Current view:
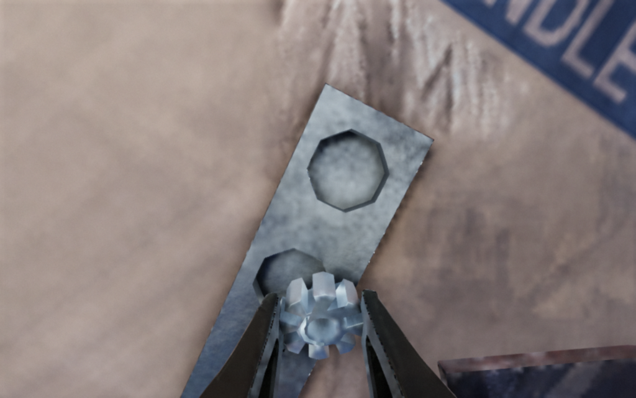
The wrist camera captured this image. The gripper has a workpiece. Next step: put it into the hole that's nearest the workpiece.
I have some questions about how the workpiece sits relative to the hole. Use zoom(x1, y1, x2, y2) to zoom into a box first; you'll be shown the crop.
zoom(180, 148, 430, 398)
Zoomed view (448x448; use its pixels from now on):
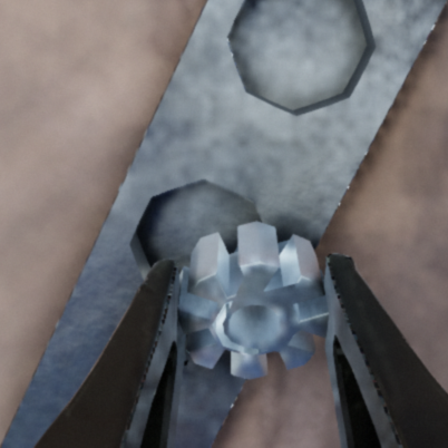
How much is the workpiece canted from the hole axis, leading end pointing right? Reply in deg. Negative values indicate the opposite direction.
-1
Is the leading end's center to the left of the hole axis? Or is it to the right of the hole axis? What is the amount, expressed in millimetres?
right, 12 mm
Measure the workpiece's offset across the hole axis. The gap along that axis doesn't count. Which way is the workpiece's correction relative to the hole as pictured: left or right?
Left
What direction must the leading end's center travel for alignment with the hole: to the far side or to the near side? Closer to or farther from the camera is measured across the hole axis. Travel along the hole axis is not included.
near side
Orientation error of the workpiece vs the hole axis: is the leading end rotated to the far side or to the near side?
near side
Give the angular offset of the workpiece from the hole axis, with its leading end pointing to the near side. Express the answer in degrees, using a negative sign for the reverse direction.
14
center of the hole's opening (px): (200,247)
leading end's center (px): (251,279)
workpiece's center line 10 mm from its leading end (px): (253,317)
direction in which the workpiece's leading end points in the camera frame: [-0.03, -0.39, 0.92]
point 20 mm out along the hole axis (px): (193,295)
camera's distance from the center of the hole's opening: 11.8 cm
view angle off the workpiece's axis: 45°
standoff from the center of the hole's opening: 9 mm
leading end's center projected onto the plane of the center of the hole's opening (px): (250,258)
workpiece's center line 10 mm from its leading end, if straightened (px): (253,306)
